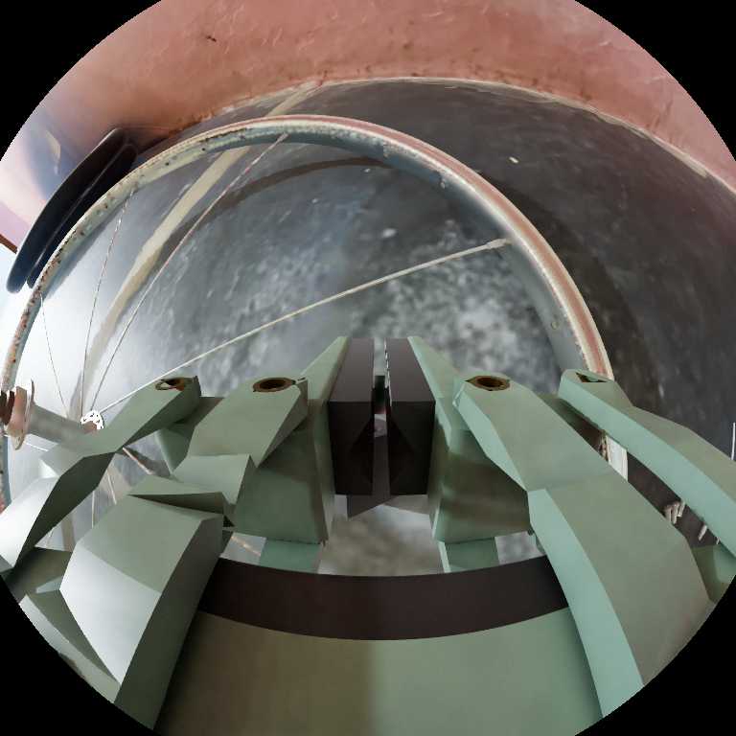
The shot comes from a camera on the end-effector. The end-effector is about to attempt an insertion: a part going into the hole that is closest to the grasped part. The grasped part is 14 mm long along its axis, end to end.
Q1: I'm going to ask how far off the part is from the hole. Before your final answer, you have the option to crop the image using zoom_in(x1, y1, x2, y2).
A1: zoom_in(330, 330, 450, 450)
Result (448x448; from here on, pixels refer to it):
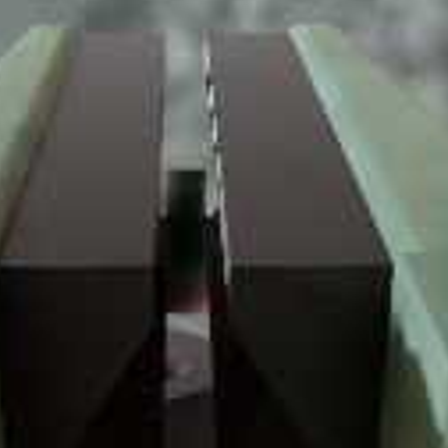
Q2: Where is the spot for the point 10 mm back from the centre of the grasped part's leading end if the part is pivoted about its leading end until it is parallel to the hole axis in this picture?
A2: (184, 207)
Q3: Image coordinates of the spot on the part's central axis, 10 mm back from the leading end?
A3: (186, 206)
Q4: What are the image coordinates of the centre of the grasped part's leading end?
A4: (185, 313)
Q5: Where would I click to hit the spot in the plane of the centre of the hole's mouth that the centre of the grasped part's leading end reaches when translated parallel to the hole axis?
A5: (186, 390)
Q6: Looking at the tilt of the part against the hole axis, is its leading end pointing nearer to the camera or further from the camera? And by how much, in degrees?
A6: Nearer, 7 degrees
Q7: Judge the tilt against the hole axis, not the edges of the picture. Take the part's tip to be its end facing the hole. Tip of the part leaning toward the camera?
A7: Yes
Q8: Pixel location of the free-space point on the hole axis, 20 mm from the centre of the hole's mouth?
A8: (152, 173)
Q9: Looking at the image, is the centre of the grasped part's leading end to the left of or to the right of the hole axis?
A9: Right
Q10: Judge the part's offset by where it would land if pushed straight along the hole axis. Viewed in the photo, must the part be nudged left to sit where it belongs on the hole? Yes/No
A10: Yes
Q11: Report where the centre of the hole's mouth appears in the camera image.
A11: (155, 369)
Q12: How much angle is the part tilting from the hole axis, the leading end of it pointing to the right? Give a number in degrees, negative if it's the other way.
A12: -1
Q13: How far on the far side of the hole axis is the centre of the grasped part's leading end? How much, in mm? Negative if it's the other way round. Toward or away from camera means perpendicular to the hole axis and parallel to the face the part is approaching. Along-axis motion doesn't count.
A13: -6.8
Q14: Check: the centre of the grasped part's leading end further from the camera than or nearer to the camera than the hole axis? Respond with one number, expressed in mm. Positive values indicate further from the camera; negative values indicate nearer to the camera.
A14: -6.8
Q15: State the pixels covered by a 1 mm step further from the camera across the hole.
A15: 2.9
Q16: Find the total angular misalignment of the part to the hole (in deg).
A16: 7 degrees
